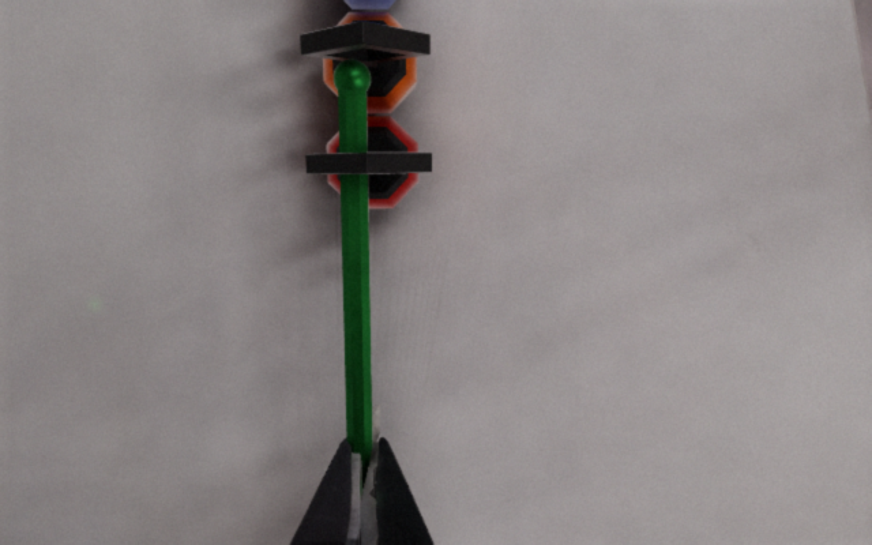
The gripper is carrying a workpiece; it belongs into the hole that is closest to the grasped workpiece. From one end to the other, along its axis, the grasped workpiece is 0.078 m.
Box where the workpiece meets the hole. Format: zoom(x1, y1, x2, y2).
zoom(240, 0, 500, 260)
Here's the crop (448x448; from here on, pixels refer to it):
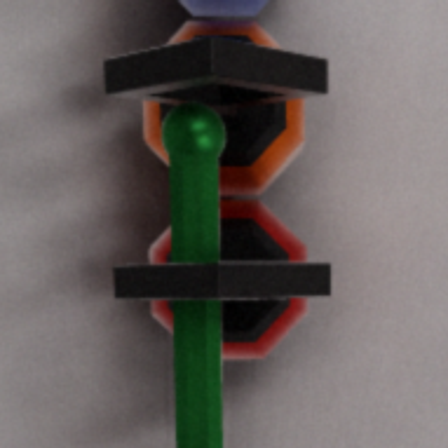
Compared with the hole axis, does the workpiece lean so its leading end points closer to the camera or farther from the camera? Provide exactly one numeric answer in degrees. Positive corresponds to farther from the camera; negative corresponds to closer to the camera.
0
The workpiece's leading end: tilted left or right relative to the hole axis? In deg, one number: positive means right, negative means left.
+1
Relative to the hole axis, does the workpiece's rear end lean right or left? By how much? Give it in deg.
1 degree left
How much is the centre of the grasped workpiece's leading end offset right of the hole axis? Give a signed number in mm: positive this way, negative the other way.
-2.1
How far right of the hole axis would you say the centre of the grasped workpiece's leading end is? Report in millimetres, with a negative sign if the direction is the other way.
-2.1
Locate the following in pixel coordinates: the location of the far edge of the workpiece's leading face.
(193,106)
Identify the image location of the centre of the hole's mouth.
(217,94)
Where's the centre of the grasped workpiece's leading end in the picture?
(192,102)
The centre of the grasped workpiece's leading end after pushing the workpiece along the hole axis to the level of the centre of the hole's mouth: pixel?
(192,88)
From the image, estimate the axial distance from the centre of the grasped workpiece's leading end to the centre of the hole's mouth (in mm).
1.1
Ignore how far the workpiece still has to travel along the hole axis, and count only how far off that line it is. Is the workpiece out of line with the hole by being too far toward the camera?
Yes
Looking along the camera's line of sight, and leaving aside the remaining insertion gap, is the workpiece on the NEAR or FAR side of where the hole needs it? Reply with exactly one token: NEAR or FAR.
NEAR
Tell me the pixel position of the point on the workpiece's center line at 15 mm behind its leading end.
(196,285)
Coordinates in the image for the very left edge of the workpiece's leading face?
(163,101)
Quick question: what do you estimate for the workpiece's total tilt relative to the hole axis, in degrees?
1
